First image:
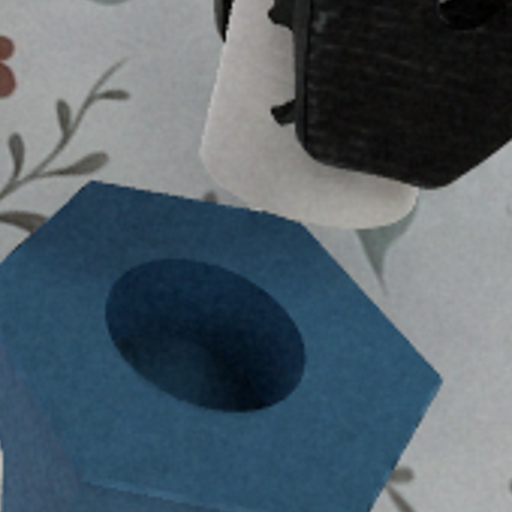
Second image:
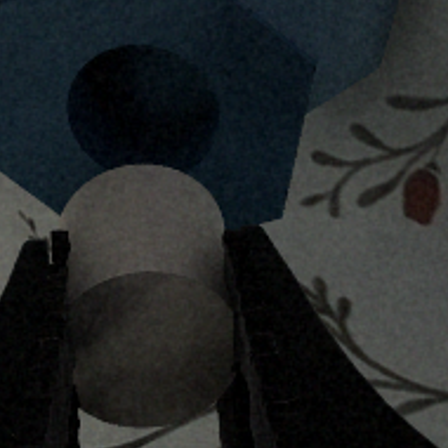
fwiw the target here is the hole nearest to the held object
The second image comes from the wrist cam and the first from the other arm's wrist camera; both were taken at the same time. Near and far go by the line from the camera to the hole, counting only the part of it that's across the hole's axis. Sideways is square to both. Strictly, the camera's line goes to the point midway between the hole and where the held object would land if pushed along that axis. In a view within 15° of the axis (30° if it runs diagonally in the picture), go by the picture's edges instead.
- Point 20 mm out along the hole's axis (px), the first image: [260, 186]
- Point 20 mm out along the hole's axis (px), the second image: [115, 198]
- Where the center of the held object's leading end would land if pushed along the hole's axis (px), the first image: [246, 313]
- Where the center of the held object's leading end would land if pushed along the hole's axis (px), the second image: [164, 149]

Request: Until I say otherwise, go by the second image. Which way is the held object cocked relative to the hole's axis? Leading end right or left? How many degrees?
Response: 10 degrees left
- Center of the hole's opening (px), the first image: [204, 330]
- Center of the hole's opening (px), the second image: [142, 114]
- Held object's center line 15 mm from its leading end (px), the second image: [145, 318]
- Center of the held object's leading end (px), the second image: [141, 236]
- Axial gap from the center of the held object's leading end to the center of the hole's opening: 19.7 mm

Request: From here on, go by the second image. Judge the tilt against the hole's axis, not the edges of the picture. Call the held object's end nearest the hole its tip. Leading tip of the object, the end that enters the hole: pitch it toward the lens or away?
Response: Toward the lens

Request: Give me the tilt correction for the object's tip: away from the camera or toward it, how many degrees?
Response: Toward the camera, 4°

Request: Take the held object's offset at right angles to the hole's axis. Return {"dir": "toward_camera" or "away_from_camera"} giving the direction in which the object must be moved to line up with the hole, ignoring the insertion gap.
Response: {"dir": "toward_camera"}
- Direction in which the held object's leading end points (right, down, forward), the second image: [-0.07, -0.35, 0.94]
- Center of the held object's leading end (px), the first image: [304, 173]

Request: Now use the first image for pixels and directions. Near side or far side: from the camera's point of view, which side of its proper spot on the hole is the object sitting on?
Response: Far side
